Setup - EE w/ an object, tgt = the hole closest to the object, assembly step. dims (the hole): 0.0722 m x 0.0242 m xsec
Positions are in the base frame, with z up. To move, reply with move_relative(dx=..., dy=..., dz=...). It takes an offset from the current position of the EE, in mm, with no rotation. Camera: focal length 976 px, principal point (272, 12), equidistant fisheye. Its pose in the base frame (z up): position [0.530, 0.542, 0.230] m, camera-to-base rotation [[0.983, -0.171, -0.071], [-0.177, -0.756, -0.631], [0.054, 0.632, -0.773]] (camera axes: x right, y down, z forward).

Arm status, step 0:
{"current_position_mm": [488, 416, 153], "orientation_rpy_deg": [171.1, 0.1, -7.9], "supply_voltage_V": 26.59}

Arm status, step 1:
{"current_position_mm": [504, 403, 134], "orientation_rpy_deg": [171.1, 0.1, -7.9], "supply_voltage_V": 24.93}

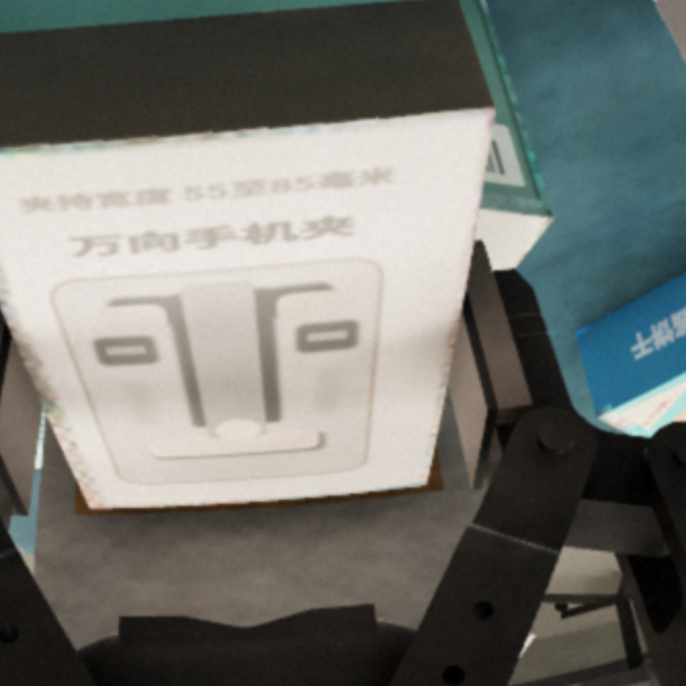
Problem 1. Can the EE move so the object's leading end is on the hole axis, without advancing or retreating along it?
move_relative(dx=-1, dy=0, dz=-5)

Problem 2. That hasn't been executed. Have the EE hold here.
move_relative(dx=0, dy=0, dz=0)
